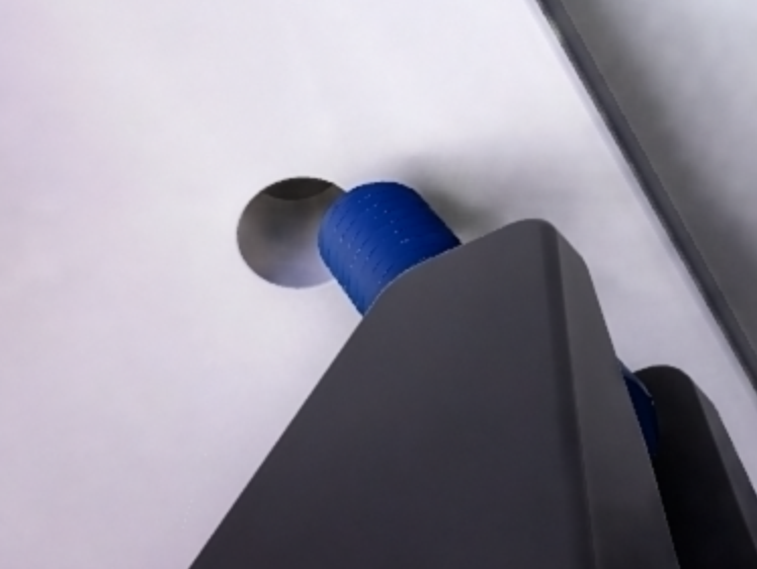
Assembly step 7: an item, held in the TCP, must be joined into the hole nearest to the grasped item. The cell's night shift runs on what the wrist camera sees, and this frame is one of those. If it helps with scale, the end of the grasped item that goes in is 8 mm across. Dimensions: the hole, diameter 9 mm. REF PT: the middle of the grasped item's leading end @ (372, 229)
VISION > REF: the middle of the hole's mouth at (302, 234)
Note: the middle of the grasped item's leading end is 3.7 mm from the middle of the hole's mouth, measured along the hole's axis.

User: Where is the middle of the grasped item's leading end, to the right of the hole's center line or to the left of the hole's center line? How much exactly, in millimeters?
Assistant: Right, 4.9 mm
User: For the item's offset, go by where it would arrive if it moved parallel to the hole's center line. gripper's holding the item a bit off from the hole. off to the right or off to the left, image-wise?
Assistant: to the right
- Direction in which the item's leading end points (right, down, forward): [-0.45, -0.43, 0.79]
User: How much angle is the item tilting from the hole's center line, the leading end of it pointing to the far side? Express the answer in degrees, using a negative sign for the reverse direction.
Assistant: -2.1
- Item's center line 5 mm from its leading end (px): (399, 262)
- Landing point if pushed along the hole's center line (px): (367, 204)
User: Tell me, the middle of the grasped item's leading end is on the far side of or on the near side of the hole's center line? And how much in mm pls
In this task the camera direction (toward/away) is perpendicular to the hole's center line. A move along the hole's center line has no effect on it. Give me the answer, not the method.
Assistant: Near side, 1.7 mm
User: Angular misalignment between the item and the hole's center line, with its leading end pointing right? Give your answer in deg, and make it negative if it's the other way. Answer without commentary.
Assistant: -15.4
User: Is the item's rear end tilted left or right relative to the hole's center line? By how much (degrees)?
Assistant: Right, 15.4°
